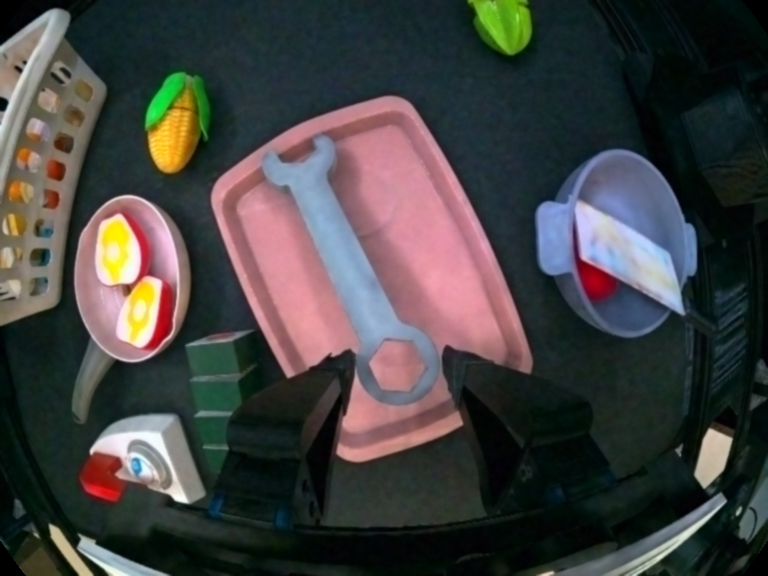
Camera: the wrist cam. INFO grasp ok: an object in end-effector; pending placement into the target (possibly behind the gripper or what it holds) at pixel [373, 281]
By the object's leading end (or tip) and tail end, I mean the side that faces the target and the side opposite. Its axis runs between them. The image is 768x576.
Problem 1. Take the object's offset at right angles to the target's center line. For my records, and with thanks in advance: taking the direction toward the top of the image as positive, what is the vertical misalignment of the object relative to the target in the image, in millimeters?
+13.5 mm
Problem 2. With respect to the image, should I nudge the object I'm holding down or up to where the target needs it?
down
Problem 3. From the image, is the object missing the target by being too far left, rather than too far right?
Yes
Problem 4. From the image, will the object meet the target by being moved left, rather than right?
No
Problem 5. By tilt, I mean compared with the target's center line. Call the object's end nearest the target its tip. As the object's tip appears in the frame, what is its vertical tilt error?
Tip tilted down
